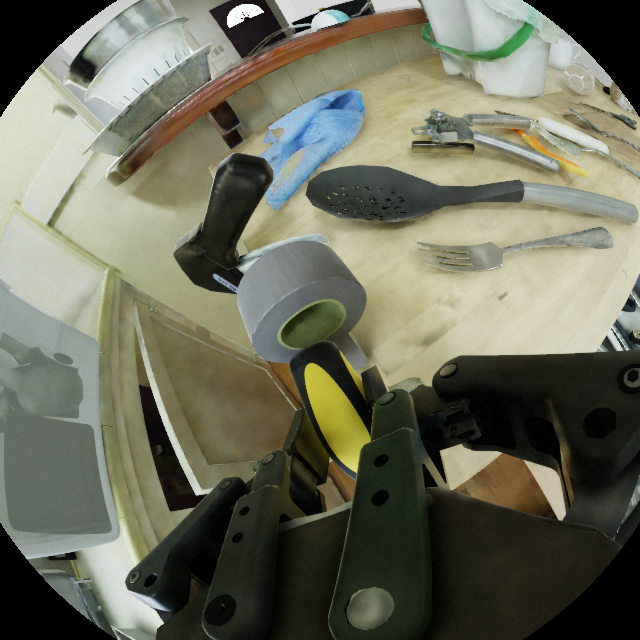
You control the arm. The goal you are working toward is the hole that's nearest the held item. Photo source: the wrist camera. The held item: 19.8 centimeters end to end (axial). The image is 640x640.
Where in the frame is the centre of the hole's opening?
(313, 326)

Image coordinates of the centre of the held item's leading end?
(308, 348)

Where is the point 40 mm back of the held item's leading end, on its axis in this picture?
(351, 427)

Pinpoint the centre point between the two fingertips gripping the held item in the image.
(344, 404)

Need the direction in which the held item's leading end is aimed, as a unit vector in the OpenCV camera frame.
[-0.46, -0.84, 0.28]

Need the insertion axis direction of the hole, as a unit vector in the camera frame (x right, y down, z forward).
[-0.44, -0.73, 0.52]

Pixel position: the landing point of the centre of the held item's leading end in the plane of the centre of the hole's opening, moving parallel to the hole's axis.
(305, 342)

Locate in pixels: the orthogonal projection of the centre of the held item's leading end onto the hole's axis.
(316, 332)

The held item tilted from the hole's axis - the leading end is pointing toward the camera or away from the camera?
toward

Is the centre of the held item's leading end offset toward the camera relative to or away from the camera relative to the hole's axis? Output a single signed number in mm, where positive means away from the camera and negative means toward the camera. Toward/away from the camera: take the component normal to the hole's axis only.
9.3

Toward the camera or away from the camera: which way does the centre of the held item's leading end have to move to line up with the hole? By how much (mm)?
toward, 9.3 mm

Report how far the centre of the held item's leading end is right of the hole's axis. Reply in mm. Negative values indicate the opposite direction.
-6.2

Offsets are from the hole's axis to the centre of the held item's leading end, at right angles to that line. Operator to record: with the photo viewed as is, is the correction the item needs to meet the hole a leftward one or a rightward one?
Rightward
